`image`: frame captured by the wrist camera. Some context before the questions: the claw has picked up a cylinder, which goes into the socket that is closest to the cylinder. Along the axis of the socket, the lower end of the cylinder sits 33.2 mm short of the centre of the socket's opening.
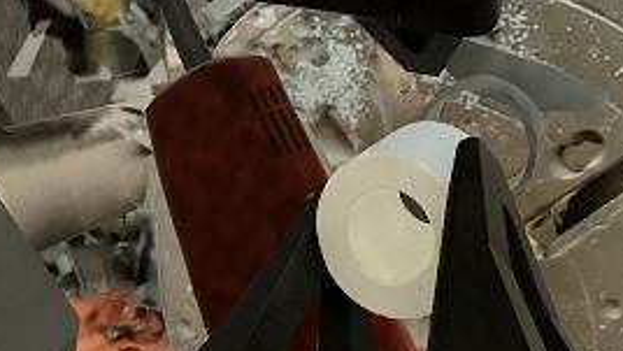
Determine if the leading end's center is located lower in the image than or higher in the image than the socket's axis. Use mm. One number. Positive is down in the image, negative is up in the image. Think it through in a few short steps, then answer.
Leading end at [433, 186], socket at [473, 146]
Gap along the axis ≈ 33.2 mm
Pushed straight in, it lands at [465, 152]
Its miss has a component of 7.3 px down in the image
Scale that way ≈ 3.15 px/mm
Offset = 7.3 / 3.15 = 2.3 mm
Final answer: 2.3
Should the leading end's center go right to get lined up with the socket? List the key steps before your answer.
Leading end at [433, 186], socket at [473, 146]
Gap along the axis ≈ 33.2 mm
Pushed straight in, it lands at [465, 152]
Its miss has a component of 8.2 px left
Scale that way ≈ 3.09 px/mm
Offset = 8.2 / 3.09 = 2.7 mm
Final answer: Yes
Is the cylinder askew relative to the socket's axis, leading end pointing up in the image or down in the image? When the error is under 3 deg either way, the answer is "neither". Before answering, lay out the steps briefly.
Leading end at [433, 186]
30 mm back along its center line: [392, 232]
If it were straight, that would be at [391, 232]
The difference has a component of 0.4 px up in the image
At about 4.77 px/mm, that's 0.4 / 4.77 = 0.1 mm
Its tail end leans asin(0.1 / 30) = 0° that way
Final answer: neither
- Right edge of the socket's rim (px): [529, 151]
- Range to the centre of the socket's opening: 18.1 cm
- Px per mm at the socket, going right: 3.1
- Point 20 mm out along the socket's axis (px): [456, 164]
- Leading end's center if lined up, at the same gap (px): [443, 178]
